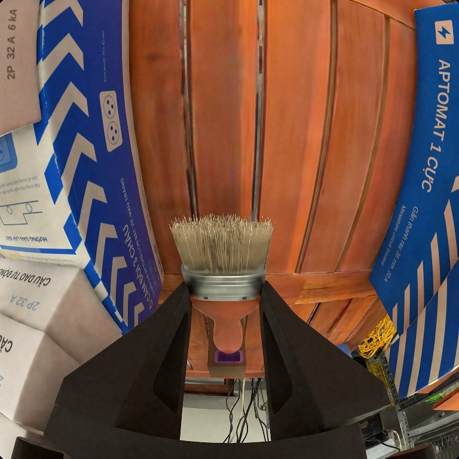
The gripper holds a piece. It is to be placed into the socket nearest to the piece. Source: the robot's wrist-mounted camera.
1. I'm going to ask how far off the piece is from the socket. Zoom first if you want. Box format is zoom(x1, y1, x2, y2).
zoom(180, 290, 280, 390)
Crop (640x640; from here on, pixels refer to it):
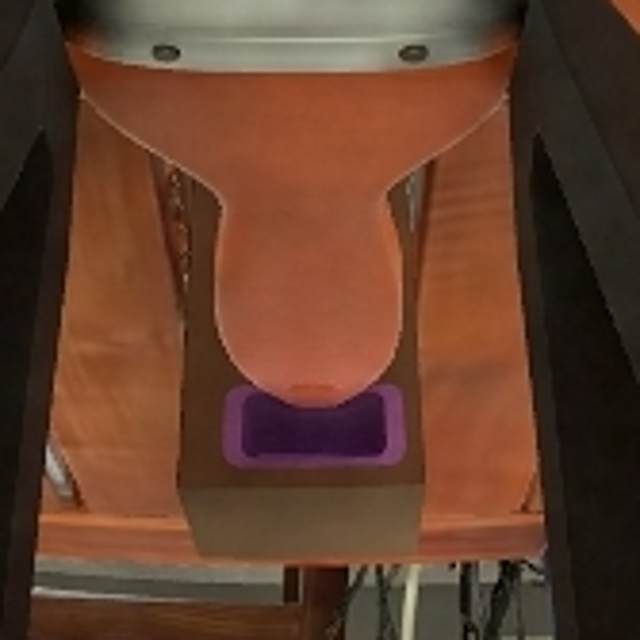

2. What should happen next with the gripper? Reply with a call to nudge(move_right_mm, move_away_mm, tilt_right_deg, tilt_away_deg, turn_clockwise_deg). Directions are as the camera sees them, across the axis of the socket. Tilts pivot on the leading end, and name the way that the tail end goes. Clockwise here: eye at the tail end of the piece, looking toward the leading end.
nudge(-0.5, -4.3, 0, 9, -1)

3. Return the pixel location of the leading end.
(315, 385)

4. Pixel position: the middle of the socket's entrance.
(313, 425)

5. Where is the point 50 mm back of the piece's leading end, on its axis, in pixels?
(308, 281)

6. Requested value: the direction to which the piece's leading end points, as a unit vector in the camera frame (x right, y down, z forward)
[0.01, 0.71, 0.70]

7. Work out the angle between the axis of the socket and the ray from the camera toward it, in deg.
21.9°

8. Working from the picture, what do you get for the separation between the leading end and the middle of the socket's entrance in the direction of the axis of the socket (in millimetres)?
5.8 mm

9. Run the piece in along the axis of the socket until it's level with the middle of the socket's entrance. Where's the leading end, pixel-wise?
(315, 400)
